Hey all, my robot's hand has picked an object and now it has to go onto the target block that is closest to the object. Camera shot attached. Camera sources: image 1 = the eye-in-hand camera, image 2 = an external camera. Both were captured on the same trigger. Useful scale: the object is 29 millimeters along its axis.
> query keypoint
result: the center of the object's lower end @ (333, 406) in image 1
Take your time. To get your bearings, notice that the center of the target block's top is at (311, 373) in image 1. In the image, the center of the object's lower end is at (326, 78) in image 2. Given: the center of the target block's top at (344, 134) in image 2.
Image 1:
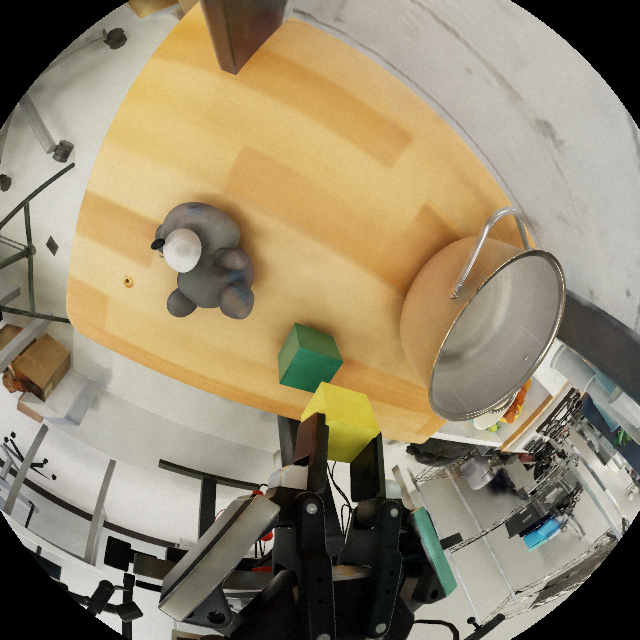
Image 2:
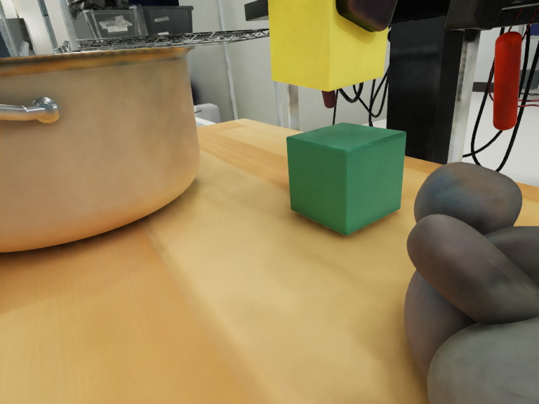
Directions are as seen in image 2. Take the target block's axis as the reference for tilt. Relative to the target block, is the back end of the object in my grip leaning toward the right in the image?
Yes
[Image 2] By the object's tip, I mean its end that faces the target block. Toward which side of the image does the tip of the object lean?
Left
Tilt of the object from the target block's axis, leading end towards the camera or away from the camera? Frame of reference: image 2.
away
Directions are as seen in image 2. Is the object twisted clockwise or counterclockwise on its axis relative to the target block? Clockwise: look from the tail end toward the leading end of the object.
counterclockwise
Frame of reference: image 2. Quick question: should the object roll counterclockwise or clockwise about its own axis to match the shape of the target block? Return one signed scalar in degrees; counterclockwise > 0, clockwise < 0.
-2
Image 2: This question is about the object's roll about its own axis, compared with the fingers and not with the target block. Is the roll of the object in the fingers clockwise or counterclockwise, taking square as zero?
counterclockwise
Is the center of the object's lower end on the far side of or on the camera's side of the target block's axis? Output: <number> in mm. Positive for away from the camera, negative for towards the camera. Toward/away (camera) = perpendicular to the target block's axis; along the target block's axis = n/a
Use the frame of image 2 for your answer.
14.2
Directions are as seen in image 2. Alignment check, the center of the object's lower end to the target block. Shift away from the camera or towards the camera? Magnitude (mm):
towards, 14.2 mm
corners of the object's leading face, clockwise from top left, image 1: (321, 380), (366, 394), (343, 426), (300, 416)
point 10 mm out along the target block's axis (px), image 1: (314, 384)
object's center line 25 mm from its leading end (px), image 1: (340, 438)
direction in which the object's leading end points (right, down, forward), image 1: [-0.10, -0.40, 0.91]
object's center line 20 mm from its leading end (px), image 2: (328, 17)
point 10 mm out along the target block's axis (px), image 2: (344, 104)
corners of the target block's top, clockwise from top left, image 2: (284, 136), (342, 121), (408, 131), (347, 150)
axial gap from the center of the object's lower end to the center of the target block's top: 17.3 mm
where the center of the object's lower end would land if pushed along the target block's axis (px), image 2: (327, 126)
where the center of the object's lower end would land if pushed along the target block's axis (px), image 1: (327, 385)
